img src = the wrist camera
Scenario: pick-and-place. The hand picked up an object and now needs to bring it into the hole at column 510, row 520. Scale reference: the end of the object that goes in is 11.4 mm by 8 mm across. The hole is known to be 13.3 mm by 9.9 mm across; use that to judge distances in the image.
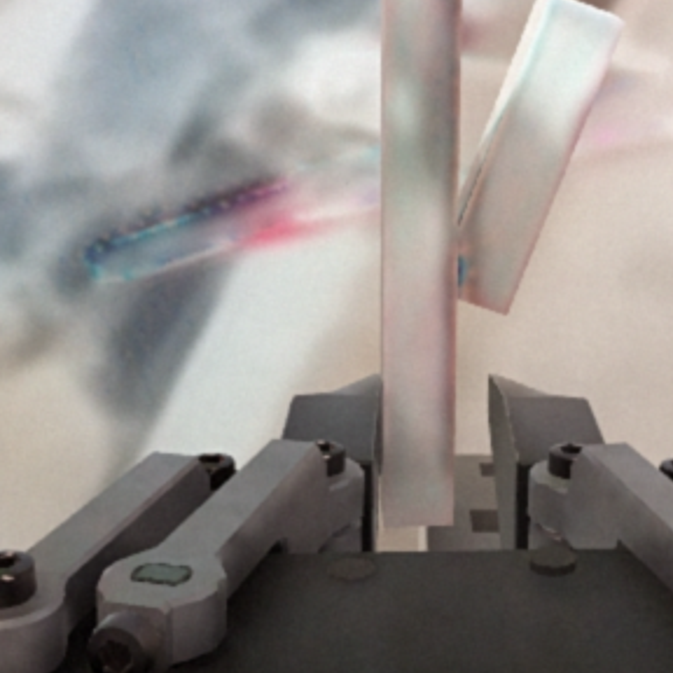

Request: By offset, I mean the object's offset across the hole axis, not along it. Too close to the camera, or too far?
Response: Too close.
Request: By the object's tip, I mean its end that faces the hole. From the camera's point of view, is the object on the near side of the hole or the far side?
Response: The near side.
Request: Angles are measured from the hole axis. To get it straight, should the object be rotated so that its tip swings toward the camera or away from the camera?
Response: Toward the camera
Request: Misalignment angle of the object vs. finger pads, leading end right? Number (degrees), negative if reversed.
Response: 1
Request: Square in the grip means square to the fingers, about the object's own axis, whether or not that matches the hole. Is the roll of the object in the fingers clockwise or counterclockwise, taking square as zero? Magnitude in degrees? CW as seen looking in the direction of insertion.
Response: Counterclockwise, 5°
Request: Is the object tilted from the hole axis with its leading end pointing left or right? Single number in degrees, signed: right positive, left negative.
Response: 1
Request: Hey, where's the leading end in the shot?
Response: (416, 514)
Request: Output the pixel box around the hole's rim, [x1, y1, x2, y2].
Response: [469, 509, 553, 532]
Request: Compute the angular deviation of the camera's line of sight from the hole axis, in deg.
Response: 69°
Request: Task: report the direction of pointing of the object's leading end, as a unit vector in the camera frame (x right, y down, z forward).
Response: [0.01, 0.97, 0.25]
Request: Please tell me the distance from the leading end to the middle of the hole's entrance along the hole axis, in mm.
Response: 4.8 mm
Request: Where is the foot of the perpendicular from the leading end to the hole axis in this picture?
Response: (511, 493)
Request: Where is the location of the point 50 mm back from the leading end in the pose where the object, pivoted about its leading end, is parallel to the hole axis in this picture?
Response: (420, 204)
